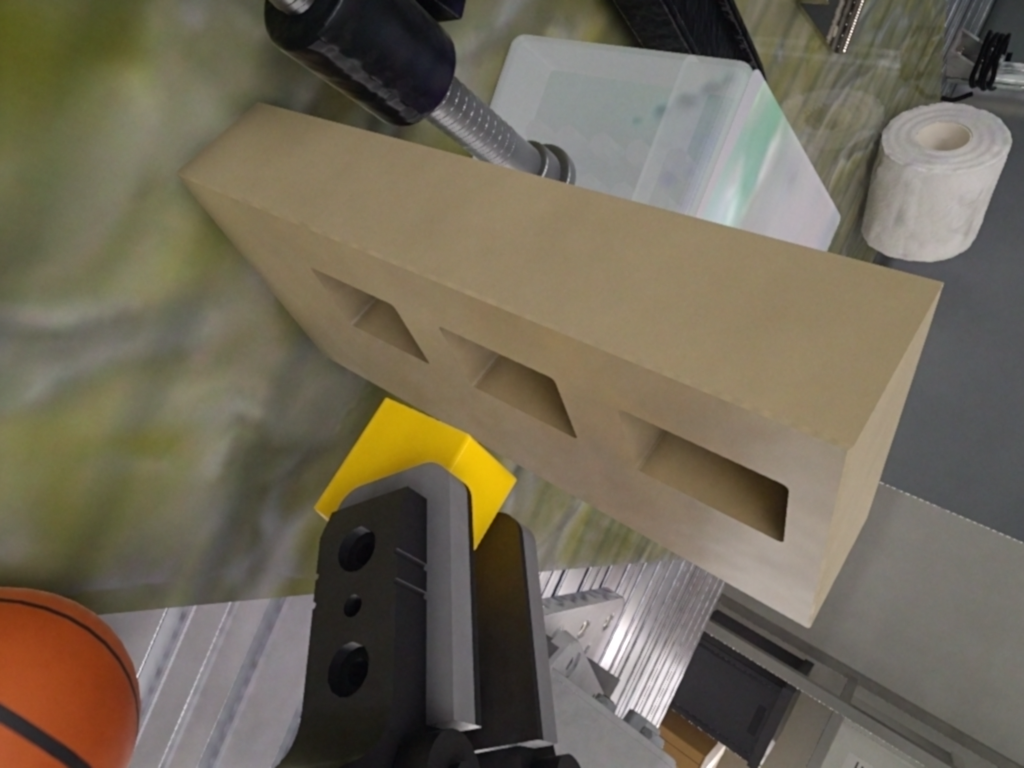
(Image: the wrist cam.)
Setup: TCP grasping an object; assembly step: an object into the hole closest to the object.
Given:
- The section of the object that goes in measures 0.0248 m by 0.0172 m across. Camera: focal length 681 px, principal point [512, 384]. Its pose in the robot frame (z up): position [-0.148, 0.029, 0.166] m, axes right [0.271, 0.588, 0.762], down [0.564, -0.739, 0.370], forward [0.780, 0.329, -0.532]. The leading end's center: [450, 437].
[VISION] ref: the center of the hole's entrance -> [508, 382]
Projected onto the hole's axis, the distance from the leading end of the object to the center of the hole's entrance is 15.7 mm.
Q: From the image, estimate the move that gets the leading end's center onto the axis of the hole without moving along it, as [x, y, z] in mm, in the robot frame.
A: [1.7, 0.0, 1.3]

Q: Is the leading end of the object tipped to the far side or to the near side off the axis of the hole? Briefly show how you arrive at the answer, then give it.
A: Leading end at [450, 437]
10 mm back along its center line: [420, 483]
If it were straight, that would be at [416, 479]
The difference has a component of 0.6 px to the far side
At about 0.79 px/mm, that's 0.6 / 0.79 = 0.8 mm
Its back end leans asin(0.8 / 10) = 5° that way, so its leading end points to the near side
So: Near side

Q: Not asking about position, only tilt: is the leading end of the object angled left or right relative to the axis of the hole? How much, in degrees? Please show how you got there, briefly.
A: Leading end at [450, 437]
10 mm back along its center line: [420, 483]
If it were straight, that would be at [416, 479]
The difference has a component of 5.4 px right
At about 5.5 px/mm, that's 5.4 / 5.5 = 1.0 mm
Its back end leans asin(1.0 / 10) = 6° that way, so its leading end points left
So: Left, 6°

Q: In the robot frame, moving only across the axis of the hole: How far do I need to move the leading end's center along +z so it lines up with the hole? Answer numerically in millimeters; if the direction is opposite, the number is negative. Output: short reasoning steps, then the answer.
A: Move right ≈ 2.0 mm, along [0.57, 0.00, 0.82]
Move to the far side ≈ 0.7 mm, along [0.82, 0.00, -0.57]
z: 2.0 × 0.82 + 0.7 × -0.57 = 1.2 mm
So: 1.2

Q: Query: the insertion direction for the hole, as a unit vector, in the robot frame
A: [0.00, 1.00, 0.00]

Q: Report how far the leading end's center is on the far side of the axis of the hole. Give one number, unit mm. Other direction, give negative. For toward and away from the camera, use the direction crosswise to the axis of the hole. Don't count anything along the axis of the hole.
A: -0.7

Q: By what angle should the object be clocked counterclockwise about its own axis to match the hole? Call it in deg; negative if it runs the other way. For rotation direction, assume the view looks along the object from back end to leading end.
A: -10

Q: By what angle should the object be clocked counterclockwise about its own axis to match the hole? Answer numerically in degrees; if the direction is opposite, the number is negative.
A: -10
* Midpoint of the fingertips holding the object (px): [441, 548]
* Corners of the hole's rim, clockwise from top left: [437, 325], [554, 378], [578, 439], [471, 385]
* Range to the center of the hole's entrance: 13.3 cm
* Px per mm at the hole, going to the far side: 1.7
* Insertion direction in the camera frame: [0.59, -0.74, 0.33]
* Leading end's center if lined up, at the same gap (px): [458, 444]
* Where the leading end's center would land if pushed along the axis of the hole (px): [500, 375]
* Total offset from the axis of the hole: 2.1 mm
